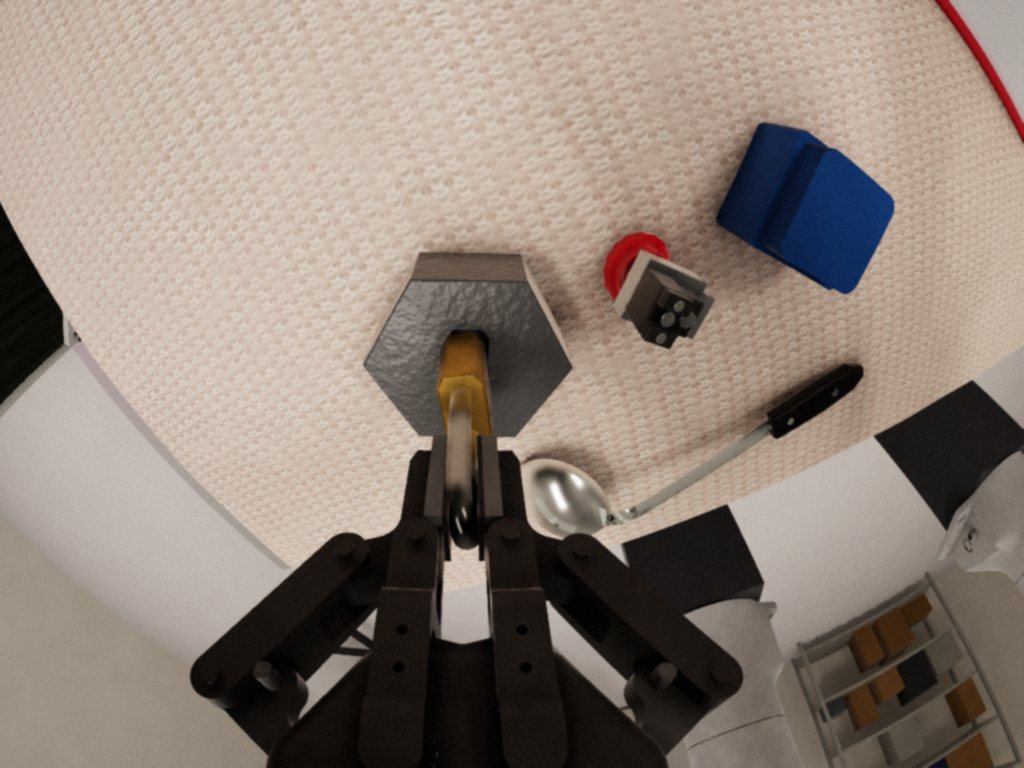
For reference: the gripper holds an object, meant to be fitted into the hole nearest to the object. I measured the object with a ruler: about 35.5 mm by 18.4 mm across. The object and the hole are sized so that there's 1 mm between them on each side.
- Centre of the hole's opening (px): (467, 367)
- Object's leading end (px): (466, 368)
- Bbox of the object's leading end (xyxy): [441, 332, 490, 401]
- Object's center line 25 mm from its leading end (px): (465, 403)
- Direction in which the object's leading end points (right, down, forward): [-0.07, -0.57, 0.82]
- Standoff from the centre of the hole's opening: 3.7 mm
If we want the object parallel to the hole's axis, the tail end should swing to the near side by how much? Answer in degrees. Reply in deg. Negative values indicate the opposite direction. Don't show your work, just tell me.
1
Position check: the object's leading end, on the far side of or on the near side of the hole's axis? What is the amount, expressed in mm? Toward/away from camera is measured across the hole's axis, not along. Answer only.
1.5 mm to the near side
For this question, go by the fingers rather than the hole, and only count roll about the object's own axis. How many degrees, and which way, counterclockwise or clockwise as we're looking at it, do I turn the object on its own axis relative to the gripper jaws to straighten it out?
8 degrees clockwise
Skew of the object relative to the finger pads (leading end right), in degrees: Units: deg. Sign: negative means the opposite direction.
0
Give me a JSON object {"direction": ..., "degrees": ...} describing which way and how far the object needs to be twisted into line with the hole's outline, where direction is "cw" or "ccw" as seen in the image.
{"direction": "cw", "degrees": 9}
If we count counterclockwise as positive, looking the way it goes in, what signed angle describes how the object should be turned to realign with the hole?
-9°
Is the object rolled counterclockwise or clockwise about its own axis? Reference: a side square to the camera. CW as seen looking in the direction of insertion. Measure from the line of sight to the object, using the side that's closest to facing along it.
Counterclockwise
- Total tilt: 1 deg
